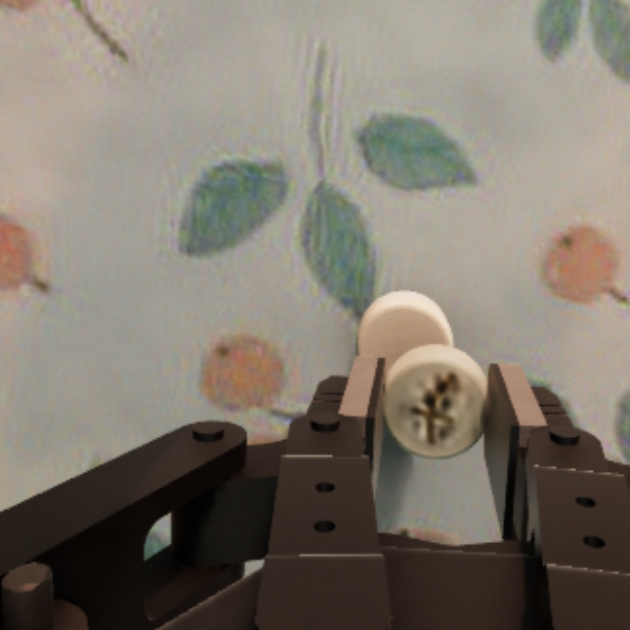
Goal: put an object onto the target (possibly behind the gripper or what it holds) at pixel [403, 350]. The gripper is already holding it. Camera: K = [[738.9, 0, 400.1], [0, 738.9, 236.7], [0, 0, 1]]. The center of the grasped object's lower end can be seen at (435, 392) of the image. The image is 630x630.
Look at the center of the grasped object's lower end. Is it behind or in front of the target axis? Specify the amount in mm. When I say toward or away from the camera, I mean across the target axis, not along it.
5.1 mm behind

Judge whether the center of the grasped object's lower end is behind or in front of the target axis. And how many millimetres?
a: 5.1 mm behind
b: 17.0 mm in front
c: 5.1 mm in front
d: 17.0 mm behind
a
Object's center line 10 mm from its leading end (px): (435, 410)
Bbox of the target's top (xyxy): [355, 303, 450, 396]
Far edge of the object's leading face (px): (430, 441)
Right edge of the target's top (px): (451, 355)
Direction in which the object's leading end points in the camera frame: [0.04, -0.17, 0.98]
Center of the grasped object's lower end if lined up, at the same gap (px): (400, 367)
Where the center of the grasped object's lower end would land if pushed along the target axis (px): (435, 373)
